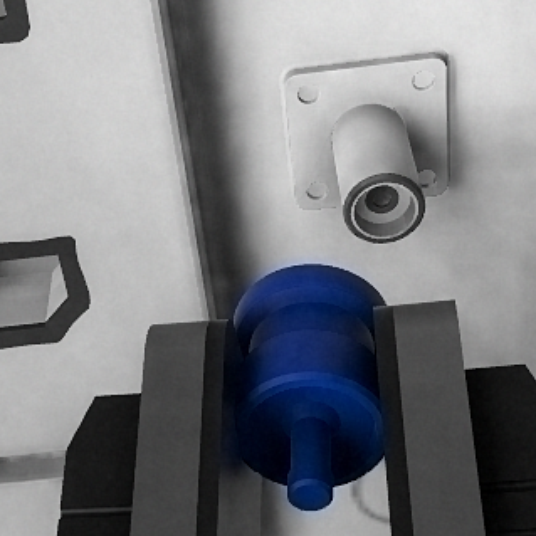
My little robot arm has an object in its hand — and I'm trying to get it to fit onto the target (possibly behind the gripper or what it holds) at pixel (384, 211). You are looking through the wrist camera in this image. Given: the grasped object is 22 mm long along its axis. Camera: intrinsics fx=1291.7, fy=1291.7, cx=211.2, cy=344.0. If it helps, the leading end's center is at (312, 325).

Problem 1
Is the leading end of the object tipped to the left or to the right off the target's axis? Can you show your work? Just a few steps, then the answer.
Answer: Leading end at (312, 325)
20 mm back along its center line: (310, 478)
If it were straight, that would be at (330, 478)
The difference has a component of 19.7 px to the left
At about 12.45 px/mm, that's 19.7 / 12.45 = 1.6 mm
Its back end leans asin(1.6 / 20) = 5° that way, so its leading end points to the right
Answer: right
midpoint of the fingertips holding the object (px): (314, 437)
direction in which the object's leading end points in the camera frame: [0.07, -0.63, 0.77]
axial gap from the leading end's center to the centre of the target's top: 17.0 mm
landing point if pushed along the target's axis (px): (299, 222)
